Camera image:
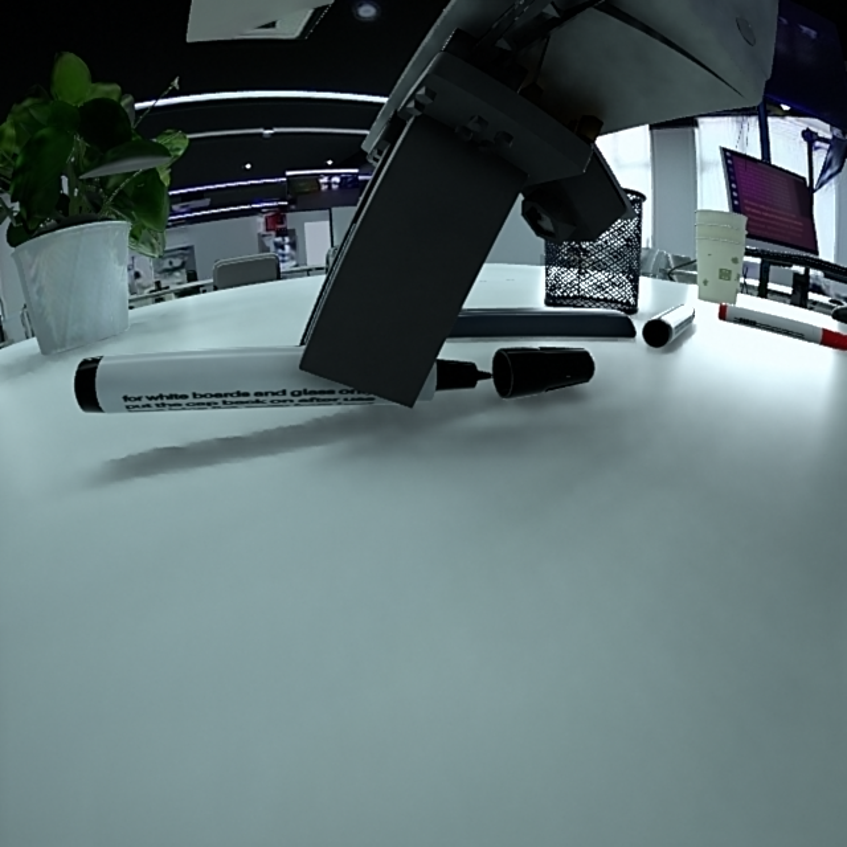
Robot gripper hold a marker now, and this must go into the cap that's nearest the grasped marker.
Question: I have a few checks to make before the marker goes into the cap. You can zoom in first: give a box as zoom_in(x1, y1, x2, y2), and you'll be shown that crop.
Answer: zoom_in(420, 300, 560, 440)
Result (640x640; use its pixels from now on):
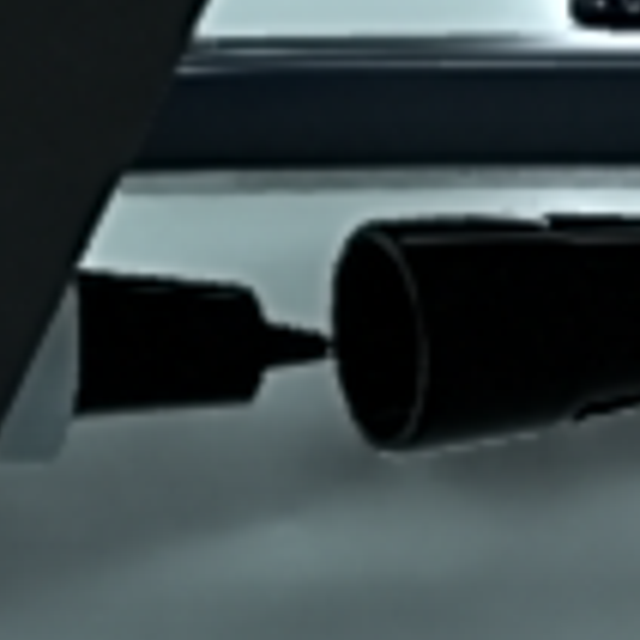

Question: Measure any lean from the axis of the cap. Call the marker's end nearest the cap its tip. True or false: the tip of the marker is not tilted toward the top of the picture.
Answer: True

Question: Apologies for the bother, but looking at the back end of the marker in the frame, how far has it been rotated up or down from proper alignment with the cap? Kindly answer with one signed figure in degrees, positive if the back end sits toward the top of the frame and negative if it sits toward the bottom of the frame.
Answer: +6°
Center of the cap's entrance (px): (375, 339)
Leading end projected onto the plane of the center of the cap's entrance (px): (377, 340)
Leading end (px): (324, 346)
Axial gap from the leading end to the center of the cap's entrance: 3.9 mm

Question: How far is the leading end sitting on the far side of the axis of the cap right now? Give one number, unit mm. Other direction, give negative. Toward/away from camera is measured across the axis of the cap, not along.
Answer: -0.3
